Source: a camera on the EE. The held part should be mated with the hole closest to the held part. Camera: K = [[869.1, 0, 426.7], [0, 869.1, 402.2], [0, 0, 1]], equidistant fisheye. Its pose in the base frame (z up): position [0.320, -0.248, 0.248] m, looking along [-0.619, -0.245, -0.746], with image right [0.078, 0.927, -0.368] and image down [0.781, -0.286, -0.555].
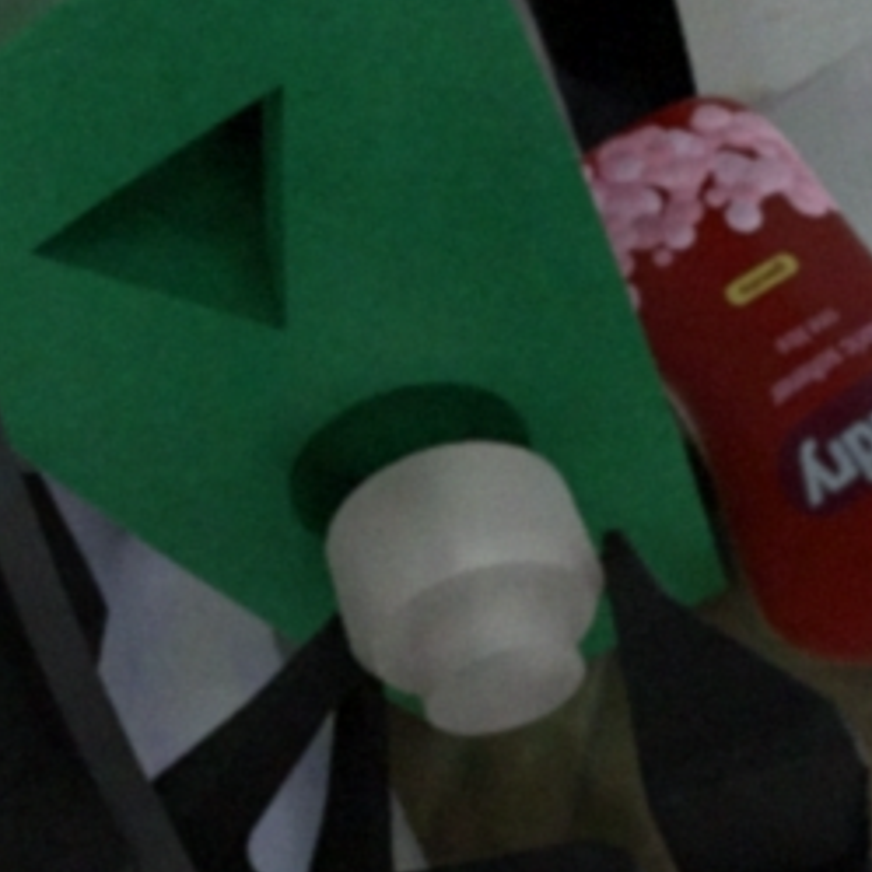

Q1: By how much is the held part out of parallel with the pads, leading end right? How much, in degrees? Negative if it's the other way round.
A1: -10
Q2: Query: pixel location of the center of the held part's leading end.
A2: (451, 536)
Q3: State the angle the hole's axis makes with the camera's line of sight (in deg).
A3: 53
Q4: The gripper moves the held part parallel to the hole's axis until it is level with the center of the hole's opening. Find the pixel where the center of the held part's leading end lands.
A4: (432, 485)
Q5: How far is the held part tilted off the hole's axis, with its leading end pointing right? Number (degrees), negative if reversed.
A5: 2
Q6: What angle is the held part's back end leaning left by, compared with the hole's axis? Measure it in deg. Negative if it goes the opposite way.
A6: 2
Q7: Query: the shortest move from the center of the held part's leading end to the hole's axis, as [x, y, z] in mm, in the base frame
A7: [0.4, -1.9, 5.4]
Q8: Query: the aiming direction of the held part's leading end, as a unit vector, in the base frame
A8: [-0.97, -0.21, -0.09]
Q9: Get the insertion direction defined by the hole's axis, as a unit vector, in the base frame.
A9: [-0.97, -0.22, 0.00]
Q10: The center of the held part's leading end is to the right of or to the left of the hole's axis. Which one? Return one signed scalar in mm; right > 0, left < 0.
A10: 2.9
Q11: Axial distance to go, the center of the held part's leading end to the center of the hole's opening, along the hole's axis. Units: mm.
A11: 11.9 mm
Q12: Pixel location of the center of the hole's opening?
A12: (412, 476)
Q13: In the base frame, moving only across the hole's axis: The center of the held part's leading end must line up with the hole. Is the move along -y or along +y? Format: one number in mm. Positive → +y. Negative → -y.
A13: -1.9
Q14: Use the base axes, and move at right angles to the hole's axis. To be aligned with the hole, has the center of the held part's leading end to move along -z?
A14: no
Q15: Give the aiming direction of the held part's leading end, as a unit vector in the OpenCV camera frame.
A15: [-0.24, -0.65, 0.72]
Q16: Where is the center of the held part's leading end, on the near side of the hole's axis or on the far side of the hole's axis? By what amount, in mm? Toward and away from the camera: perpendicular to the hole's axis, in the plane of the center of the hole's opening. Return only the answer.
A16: 5.0 mm to the far side
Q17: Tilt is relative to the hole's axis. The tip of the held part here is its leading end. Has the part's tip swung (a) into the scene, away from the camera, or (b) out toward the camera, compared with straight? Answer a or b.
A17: a
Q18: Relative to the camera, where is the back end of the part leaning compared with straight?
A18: Toward the camera
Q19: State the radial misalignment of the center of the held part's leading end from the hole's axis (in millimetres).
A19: 5.7
